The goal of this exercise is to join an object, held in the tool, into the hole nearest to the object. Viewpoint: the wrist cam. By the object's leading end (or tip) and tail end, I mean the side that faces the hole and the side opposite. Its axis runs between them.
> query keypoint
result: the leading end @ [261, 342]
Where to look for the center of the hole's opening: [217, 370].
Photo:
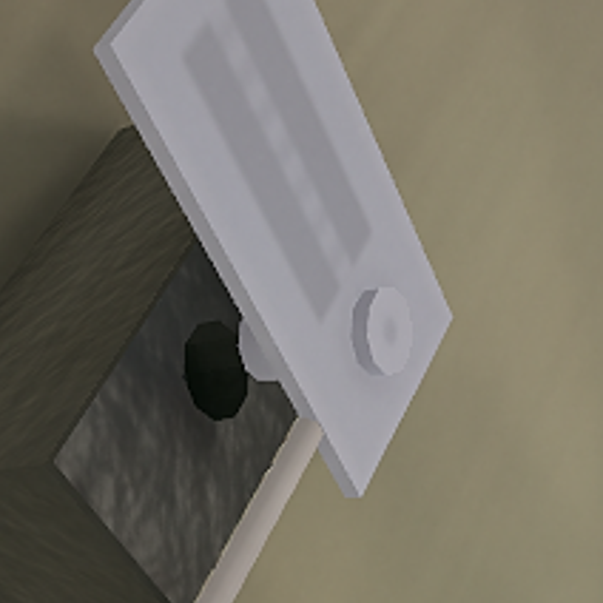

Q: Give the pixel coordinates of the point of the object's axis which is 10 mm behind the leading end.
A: [368, 333]
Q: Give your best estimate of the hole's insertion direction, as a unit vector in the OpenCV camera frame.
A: [-0.72, -0.01, 0.70]
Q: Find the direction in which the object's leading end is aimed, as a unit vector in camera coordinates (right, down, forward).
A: [-0.76, -0.06, 0.64]
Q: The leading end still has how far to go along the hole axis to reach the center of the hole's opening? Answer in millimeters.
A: 3 mm
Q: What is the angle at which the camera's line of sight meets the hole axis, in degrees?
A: 49°
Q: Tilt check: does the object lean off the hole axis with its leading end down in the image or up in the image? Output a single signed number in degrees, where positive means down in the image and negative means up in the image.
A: -4
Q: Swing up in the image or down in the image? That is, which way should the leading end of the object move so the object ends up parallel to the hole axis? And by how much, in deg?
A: down, 4°
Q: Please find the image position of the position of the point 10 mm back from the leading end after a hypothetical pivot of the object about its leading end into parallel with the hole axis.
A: [363, 323]
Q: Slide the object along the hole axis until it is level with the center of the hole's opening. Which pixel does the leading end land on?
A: [231, 347]
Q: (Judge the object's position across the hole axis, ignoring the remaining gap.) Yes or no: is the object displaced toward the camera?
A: No
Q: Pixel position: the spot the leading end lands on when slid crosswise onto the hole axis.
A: [246, 365]
